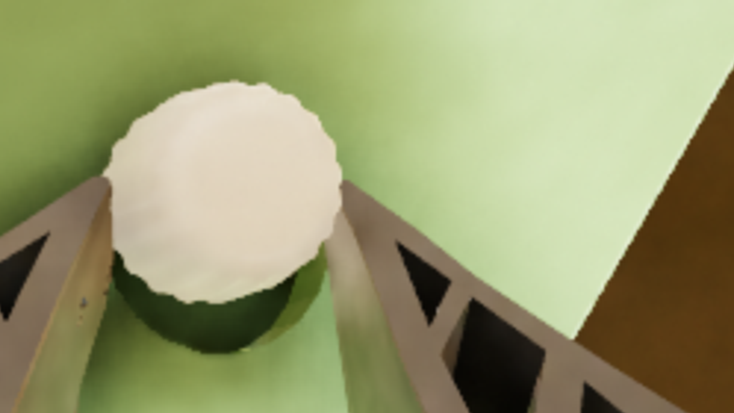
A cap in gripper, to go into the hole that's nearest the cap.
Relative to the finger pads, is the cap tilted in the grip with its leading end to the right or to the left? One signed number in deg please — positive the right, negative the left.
-14
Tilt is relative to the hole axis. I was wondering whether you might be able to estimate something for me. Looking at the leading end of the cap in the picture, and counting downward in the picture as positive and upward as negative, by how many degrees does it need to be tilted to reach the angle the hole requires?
+6°
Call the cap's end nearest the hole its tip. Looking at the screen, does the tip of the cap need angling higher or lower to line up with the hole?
Lower
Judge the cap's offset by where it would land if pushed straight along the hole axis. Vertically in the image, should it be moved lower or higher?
Lower
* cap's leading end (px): (204, 200)
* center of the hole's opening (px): (221, 237)
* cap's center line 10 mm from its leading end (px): (238, 186)
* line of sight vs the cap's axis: 14°
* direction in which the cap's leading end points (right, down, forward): [-0.31, 0.07, 0.95]
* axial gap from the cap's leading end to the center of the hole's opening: 1.2 mm
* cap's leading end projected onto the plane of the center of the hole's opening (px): (201, 203)
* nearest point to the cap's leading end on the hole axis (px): (224, 234)
